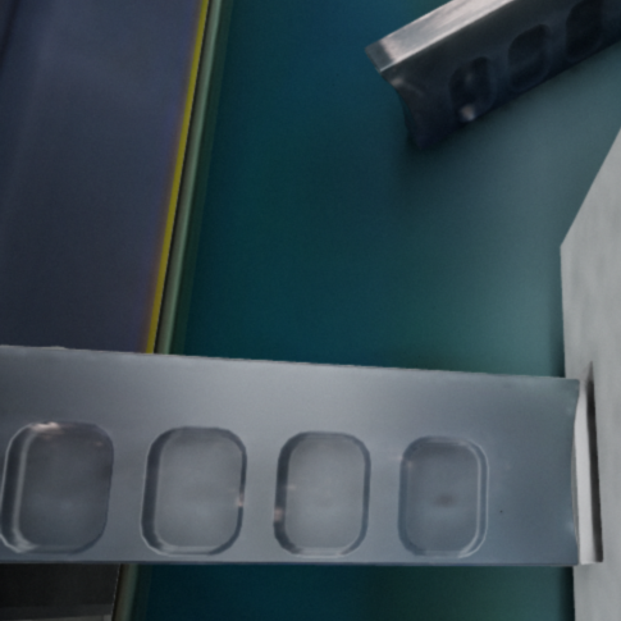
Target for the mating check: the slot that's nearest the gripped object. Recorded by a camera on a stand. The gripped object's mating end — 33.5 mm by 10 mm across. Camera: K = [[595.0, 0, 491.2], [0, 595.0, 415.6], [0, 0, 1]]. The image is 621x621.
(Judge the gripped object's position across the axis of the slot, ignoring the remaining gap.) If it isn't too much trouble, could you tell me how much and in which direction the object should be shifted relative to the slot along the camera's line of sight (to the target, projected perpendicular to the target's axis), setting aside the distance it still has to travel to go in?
3 mm toward the camera
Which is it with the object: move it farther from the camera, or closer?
Move it closer to the camera, 3 mm.
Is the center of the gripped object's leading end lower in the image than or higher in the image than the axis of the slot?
lower
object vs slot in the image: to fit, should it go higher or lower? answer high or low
high
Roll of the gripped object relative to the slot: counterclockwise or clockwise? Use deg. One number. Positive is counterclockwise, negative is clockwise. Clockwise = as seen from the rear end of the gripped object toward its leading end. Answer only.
-8
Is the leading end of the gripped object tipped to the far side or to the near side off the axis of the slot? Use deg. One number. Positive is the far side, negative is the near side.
0
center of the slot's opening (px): [586, 462]
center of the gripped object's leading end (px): [572, 471]
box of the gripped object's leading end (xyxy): [563, 378, 580, 566]
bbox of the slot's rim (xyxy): [572, 359, 603, 564]
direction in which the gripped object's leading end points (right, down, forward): [0.99, 0.04, 0.16]
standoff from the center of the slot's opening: 2 mm
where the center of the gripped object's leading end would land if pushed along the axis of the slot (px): [581, 471]
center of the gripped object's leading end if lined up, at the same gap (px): [576, 462]
